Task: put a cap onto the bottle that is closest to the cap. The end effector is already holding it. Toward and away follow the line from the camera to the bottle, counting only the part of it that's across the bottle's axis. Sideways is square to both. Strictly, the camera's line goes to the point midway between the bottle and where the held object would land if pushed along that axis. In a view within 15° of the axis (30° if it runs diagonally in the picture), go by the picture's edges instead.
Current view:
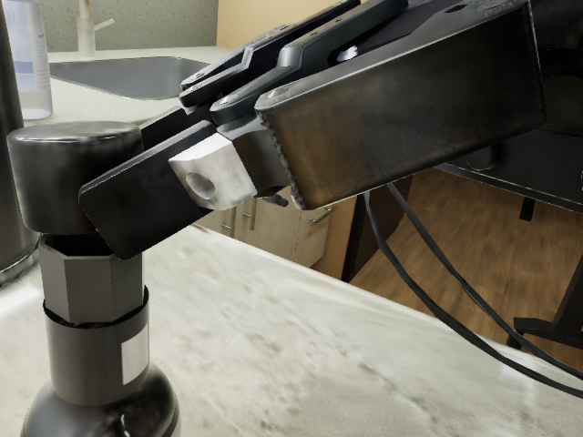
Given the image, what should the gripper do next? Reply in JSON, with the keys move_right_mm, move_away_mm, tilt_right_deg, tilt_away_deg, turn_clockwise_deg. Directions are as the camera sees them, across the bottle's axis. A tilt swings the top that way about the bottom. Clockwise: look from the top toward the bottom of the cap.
{"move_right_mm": 0.6, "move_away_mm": -3.6, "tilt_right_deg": 4, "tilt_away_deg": -7, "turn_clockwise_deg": 0}
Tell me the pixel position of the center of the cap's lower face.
(90, 214)
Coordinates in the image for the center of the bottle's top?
(94, 234)
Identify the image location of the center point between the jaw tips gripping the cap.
(92, 205)
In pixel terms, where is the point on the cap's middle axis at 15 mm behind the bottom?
(82, 162)
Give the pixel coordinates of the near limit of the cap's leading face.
(91, 234)
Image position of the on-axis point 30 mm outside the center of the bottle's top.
(87, 132)
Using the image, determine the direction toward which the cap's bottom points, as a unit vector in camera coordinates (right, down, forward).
[0.00, 0.94, 0.34]
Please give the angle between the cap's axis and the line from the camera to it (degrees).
72
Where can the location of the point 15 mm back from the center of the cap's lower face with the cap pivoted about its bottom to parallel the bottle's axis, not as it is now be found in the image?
(87, 164)
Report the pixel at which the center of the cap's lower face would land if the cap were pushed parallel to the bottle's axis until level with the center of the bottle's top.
(91, 229)
